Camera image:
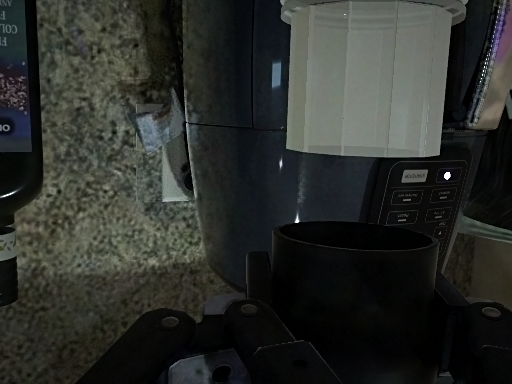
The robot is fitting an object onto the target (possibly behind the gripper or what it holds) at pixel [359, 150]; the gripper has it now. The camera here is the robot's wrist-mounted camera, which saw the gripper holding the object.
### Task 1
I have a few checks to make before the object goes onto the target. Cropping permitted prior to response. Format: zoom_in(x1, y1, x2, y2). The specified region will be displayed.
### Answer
zoom_in(170, 60, 480, 370)
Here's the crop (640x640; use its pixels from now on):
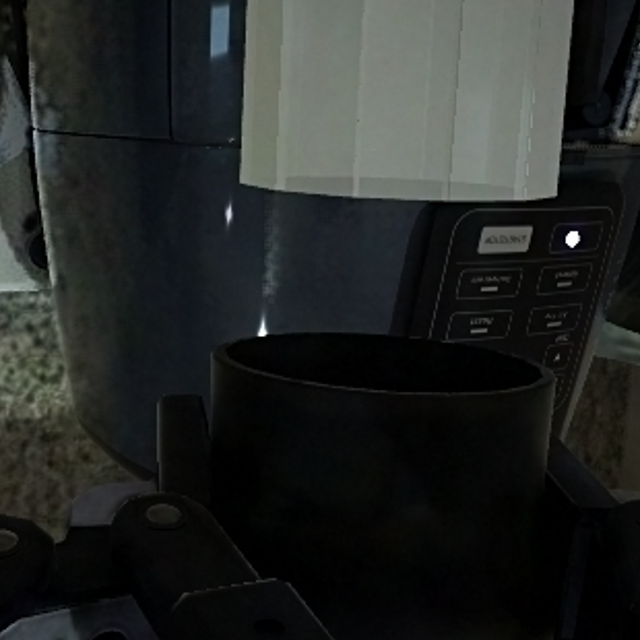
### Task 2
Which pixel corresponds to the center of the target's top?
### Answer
(392, 186)
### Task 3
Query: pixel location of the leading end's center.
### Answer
(379, 357)
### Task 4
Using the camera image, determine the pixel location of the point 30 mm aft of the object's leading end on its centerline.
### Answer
(368, 564)
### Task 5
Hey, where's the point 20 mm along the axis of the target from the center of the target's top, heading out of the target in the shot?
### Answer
(382, 331)
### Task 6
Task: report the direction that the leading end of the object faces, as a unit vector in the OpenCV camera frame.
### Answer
[0.03, -0.99, -0.11]
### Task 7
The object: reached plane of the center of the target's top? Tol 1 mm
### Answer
No
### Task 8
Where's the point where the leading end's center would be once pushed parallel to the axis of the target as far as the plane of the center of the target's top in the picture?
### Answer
(390, 186)
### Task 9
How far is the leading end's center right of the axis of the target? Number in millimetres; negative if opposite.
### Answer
-0.2
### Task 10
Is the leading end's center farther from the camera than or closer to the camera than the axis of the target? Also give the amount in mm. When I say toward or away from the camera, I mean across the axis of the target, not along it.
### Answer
Can't tell exactly from this view: probably between 6.0 mm closer and 11.0 mm farther. I'd look again from closer, or from another side.
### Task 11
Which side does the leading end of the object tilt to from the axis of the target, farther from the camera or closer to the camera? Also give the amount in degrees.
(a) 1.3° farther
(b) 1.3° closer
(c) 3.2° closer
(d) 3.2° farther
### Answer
d
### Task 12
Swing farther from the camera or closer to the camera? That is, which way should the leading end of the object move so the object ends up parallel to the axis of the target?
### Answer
Closer
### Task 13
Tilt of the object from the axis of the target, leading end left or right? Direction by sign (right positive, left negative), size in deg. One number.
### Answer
-0.5
